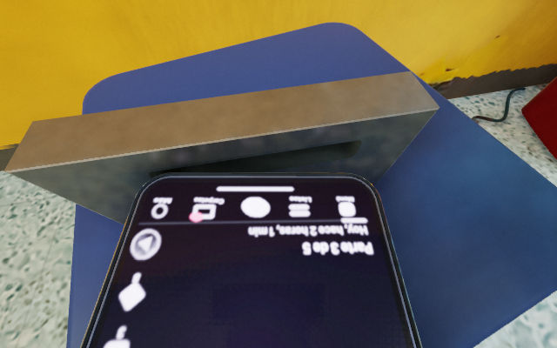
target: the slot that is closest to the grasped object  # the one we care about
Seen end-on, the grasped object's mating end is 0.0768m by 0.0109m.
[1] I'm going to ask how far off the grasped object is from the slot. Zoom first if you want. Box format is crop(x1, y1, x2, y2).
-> crop(80, 8, 420, 348)
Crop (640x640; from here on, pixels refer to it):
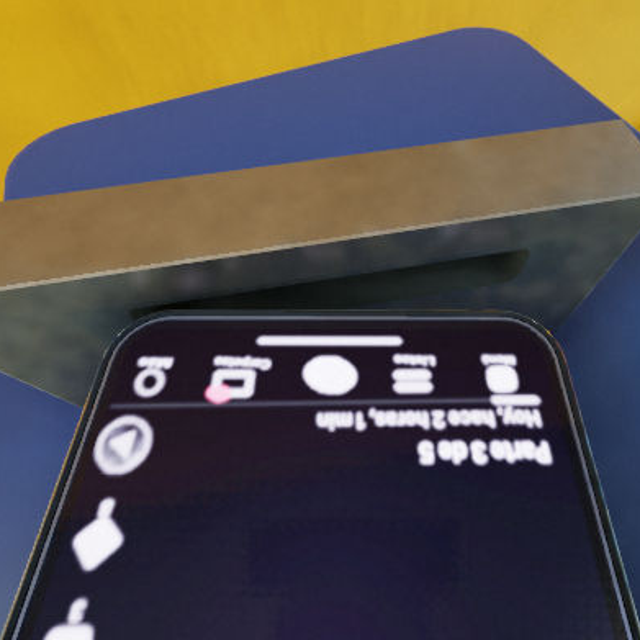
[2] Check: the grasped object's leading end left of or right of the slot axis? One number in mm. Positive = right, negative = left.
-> -0.2
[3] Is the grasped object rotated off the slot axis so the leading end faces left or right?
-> Right
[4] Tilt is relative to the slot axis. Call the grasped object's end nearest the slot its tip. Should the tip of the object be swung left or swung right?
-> It should be swung left.
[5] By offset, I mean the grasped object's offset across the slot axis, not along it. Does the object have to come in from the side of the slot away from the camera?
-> No
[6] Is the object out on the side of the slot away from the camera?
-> No
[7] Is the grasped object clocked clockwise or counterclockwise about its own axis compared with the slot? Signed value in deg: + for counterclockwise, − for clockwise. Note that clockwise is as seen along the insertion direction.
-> -3
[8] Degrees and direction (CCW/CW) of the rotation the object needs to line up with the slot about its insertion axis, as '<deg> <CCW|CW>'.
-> 3 CCW
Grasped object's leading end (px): x=341, y=319
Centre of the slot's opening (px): x=338, y=294
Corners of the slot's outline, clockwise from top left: x=122, y=310, x=533, y=247, x=516, y=281, x=154, y=339
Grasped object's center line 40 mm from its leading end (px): x=332, y=577
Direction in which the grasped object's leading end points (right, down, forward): [-0.01, -0.87, 0.50]
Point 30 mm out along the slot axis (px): x=361, y=447
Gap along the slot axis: 7.0 mm
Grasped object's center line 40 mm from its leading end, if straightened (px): x=379, y=572
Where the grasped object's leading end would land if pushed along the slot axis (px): x=336, y=288
